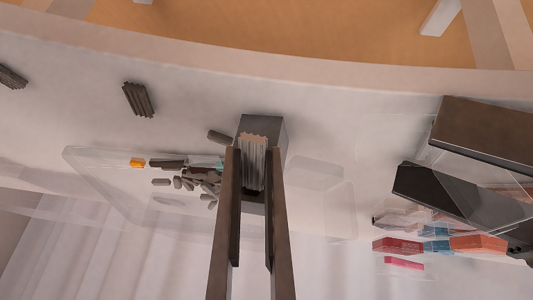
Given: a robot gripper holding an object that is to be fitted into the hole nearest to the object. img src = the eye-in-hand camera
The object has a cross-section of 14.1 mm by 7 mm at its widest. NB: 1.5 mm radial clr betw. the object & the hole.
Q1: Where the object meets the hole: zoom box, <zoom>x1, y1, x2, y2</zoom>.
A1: <zoom>200, 100, 300, 200</zoom>
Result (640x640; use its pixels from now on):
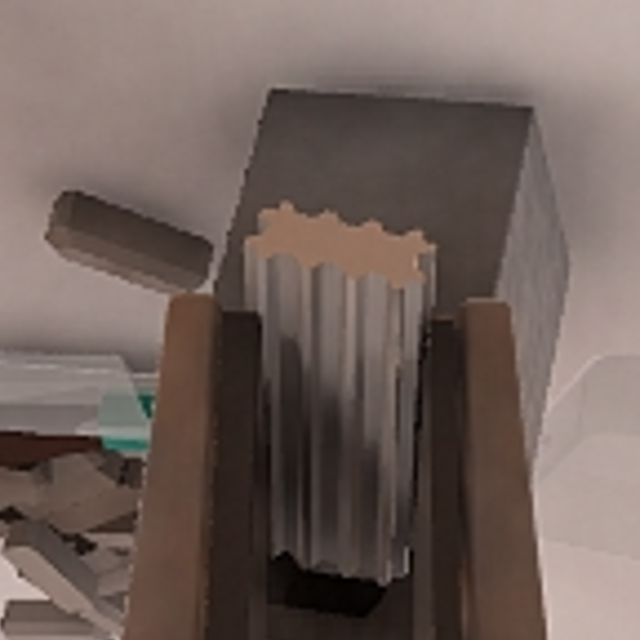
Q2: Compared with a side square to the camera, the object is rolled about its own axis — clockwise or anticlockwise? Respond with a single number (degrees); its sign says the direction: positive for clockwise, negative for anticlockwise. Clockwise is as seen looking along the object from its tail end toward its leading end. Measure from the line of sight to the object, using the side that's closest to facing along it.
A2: 17
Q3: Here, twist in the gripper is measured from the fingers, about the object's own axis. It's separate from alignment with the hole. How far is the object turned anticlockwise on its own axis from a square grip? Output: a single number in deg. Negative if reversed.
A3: -17
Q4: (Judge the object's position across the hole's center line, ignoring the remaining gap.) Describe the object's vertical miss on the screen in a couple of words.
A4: Too far down
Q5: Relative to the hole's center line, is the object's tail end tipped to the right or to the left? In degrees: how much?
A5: right, 12 degrees
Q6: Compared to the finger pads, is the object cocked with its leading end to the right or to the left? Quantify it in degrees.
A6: 0 degrees
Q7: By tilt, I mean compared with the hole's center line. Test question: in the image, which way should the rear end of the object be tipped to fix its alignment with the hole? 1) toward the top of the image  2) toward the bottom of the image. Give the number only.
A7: 2
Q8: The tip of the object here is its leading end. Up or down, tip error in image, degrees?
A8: Down 20°
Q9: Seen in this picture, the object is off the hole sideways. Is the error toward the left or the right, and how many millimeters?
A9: Toward the right, 6 mm
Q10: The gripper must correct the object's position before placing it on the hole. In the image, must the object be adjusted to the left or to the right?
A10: To the left
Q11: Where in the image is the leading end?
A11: (336, 542)
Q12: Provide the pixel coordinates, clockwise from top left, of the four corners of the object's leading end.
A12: (275, 496), (421, 531), (400, 589), (250, 552)
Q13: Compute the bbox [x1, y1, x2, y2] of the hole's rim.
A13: [212, 501, 399, 620]
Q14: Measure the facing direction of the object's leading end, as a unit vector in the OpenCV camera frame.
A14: [-0.04, 0.72, 0.69]
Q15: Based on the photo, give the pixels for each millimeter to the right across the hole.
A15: 9.9
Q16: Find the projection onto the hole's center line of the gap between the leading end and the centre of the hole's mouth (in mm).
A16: 12 mm
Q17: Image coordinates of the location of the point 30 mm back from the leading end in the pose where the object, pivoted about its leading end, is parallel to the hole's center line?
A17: (246, 412)
